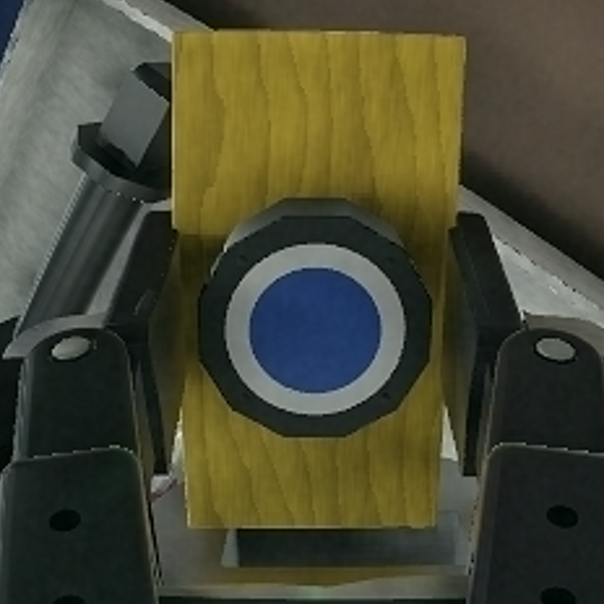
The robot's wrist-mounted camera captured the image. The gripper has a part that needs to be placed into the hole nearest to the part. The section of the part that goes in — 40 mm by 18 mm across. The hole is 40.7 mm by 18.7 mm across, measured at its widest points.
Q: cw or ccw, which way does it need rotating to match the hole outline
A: cw

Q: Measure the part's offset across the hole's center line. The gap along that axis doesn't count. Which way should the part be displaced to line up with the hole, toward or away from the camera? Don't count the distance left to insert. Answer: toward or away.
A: toward

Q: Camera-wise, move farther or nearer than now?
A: Nearer

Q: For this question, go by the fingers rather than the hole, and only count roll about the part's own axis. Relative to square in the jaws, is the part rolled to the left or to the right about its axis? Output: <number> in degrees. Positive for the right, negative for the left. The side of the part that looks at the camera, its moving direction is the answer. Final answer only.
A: 1.2

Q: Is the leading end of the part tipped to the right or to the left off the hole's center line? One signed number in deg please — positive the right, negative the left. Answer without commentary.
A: -1.3

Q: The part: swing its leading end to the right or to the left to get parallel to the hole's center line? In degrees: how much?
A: 1.3° right
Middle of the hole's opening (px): (345, 537)
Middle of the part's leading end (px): (311, 501)
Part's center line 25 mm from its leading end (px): (312, 363)
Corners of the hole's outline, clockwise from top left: (232, 510), (457, 509), (471, 564), (220, 566)
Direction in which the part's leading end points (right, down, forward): [-0.03, 0.95, 0.32]
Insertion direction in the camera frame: [-0.01, 0.95, 0.30]

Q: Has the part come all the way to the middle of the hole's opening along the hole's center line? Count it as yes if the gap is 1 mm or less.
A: No
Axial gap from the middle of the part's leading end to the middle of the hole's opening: 6.0 mm
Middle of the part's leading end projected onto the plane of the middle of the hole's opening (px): (312, 532)
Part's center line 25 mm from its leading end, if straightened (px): (308, 362)
